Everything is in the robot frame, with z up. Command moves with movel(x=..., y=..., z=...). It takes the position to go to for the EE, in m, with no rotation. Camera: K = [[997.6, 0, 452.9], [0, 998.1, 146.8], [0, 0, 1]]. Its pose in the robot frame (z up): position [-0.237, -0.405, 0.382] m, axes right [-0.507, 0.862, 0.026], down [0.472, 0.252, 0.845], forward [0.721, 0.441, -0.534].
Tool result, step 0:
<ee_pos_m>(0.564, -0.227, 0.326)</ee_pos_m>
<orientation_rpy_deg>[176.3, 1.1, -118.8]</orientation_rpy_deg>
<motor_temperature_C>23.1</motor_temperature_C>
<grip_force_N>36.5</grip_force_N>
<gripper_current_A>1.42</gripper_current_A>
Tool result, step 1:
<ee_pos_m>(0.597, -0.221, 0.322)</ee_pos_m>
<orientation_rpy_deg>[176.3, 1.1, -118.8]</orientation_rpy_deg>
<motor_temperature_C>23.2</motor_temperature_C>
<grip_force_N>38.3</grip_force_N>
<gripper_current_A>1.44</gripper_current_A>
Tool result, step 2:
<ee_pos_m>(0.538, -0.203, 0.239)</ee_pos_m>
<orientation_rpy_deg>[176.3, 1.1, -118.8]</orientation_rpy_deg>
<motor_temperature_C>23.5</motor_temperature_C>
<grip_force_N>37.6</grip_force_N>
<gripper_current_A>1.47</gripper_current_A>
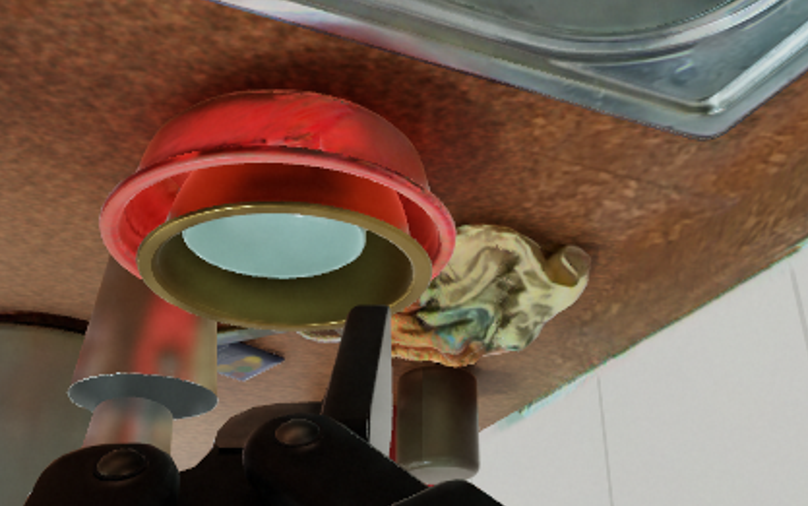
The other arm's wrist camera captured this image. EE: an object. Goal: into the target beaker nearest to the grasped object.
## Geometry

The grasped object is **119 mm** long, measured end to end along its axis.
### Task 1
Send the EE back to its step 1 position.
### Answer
movel(x=0.597, y=-0.221, z=0.322)
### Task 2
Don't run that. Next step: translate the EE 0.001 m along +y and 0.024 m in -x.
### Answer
movel(x=0.514, y=-0.202, z=0.239)
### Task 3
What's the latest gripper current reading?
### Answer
1.47 A
